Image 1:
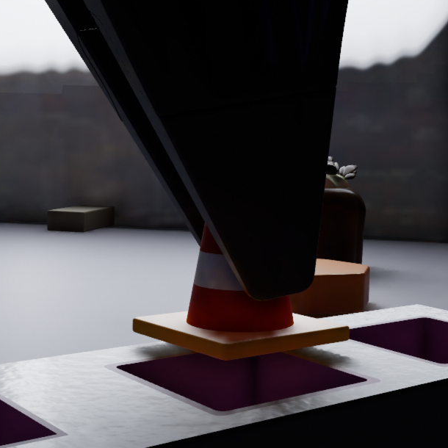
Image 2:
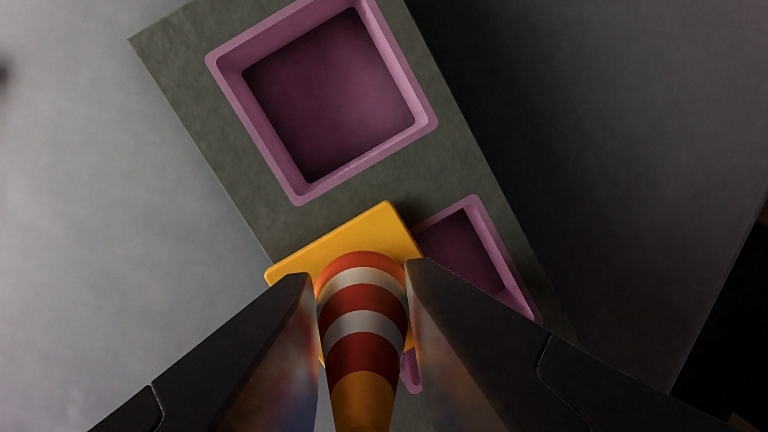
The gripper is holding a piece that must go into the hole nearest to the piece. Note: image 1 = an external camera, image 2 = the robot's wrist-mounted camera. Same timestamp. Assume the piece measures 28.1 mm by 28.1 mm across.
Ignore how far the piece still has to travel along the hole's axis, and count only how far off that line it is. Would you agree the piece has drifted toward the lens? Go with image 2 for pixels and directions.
Yes

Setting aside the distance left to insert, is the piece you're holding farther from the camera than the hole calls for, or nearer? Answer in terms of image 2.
Nearer

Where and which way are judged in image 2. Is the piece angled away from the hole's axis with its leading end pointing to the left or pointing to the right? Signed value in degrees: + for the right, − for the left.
1

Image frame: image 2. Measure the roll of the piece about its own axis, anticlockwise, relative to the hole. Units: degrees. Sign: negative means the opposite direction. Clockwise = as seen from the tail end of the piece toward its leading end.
1

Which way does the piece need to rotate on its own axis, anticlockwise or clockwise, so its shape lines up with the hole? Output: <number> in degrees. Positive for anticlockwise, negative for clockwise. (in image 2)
-1
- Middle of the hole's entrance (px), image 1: [240, 373]
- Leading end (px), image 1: [239, 336]
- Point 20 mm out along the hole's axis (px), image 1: [243, 248]
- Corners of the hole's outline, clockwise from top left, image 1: [113, 366], [255, 343], [370, 380], [220, 412]
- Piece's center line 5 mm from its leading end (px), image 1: [240, 308]
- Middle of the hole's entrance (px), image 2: [442, 298]
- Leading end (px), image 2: [363, 293]
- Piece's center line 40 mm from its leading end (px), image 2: [362, 417]
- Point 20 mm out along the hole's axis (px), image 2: [464, 342]
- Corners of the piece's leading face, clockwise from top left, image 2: [264, 270], [389, 197], [459, 316], [339, 383]
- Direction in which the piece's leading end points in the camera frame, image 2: [-0.04, -0.19, 0.98]
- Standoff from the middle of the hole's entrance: 2.3 mm
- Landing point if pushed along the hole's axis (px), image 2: [363, 289]
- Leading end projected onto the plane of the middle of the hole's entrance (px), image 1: [239, 348]

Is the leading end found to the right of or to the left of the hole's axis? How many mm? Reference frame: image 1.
Left, 0.2 mm

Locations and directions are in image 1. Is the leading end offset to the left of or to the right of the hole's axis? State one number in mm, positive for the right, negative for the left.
-0.2
